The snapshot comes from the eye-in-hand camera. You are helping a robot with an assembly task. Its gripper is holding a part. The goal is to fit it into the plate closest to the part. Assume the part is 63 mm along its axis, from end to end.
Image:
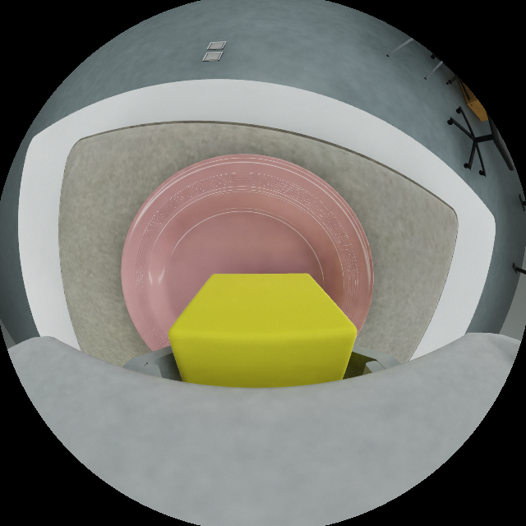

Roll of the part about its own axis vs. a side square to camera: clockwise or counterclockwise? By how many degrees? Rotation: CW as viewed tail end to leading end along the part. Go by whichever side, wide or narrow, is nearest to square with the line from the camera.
Clockwise, 1 deg
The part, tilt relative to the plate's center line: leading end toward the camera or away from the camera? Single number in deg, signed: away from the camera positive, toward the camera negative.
1
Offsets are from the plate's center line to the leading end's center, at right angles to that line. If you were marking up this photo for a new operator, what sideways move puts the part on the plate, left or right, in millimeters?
Left, 14.7 mm
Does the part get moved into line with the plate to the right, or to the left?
left
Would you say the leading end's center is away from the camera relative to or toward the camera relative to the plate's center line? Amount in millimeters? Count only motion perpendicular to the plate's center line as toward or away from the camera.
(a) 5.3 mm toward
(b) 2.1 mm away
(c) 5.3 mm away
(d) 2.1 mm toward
b
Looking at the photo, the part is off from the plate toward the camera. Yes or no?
No
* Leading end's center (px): (260, 317)
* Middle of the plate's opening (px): (239, 305)
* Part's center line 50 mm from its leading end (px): (262, 375)
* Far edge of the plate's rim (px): (234, 391)
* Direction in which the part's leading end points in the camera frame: [-0.03, -0.22, 0.97]
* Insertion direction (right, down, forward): [-0.01, -0.24, 0.97]
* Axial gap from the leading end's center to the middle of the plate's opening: 9.5 mm
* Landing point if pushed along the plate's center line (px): (260, 310)
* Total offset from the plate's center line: 14.8 mm
